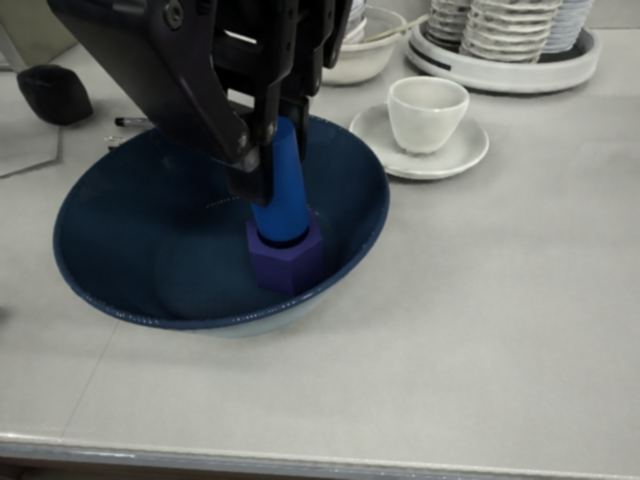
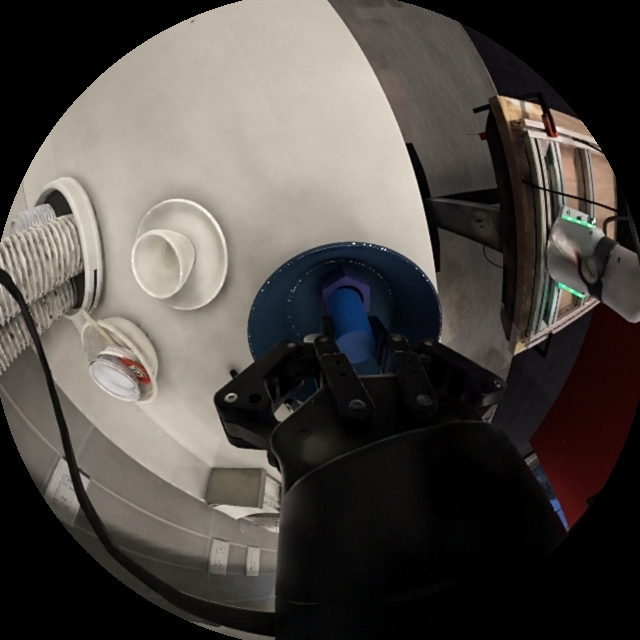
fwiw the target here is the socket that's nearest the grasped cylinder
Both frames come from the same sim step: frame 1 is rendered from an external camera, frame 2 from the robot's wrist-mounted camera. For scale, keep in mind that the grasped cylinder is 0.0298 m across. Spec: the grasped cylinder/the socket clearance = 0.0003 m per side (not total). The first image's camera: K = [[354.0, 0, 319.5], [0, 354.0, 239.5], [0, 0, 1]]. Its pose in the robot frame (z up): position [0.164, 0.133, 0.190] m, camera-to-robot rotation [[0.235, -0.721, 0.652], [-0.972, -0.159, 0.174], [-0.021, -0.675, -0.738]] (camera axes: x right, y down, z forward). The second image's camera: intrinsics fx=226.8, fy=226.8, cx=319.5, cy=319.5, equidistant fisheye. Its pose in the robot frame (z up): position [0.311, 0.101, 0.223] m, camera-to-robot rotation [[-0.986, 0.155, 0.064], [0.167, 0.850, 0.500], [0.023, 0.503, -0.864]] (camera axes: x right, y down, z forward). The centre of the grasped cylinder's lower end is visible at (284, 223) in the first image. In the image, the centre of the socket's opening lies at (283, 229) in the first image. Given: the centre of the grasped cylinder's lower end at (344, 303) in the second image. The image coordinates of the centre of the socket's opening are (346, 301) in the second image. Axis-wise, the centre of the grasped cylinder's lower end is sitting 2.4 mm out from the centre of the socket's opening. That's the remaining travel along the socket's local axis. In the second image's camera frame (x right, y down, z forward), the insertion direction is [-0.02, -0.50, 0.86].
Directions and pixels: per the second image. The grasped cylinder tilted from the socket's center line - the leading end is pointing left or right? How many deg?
1.2 degrees right
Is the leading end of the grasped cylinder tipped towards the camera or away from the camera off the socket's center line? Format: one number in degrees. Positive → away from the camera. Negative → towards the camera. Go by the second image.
-4.5
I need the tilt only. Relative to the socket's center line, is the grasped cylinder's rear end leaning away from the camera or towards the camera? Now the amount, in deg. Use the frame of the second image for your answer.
4.5 degrees away
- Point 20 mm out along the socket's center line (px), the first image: (279, 203)
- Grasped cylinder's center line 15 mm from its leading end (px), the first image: (279, 203)
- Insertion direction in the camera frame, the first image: [0.02, 0.67, 0.74]
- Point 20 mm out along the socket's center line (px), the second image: (349, 311)
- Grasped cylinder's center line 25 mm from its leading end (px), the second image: (347, 319)
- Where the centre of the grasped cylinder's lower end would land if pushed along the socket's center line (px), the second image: (343, 301)
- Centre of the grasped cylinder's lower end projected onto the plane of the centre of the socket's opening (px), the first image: (284, 226)
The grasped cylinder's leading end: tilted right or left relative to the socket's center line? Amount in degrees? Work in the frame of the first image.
4.0 degrees right
